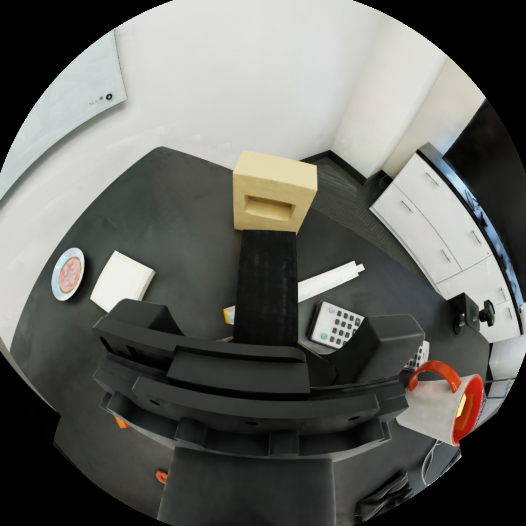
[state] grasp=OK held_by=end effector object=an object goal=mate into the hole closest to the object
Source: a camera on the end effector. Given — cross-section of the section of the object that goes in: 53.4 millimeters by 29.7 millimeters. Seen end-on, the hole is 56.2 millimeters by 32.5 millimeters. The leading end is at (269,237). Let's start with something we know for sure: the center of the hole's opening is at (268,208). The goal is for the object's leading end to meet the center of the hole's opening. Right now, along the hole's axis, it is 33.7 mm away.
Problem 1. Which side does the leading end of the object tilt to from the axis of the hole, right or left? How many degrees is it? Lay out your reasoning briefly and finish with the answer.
Leading end at (269,237)
50 mm back along its center line: (267,282)
If it were straight, that would be at (261,281)
The difference has a component of 6.1 px right
At about 1.06 px/mm, that's 6.1 / 1.06 = 5.8 mm
Its rear end leans asin(5.8 / 50) = 7° that way, so its leading end points left
=> left, 7 degrees
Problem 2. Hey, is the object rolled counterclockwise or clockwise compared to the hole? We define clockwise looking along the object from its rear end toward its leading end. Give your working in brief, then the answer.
Across its leading end, its midline runs from (244,236) to (294,238)
Matched to the hole, that would run from (243,235) to (293,240)
So it's rolled about 7° counterclockwise
=> counterclockwise
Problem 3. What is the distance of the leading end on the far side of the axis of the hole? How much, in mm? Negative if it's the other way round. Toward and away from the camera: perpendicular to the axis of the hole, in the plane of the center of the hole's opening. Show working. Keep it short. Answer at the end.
Leading end at (269,237), hole at (268,208)
Gap along the axis ≈ 33.7 mm
Pushed straight in, it lands at (273,213)
Its miss has a component of 3.7 px to the far side
Scale that way ≈ 0.57 px/mm
Offset = 3.7 / 0.57 = 6.5 mm
=> +6.5
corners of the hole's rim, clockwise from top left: (244,194), (296,204), (289,222), (243,213)
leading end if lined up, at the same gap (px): (263,233)
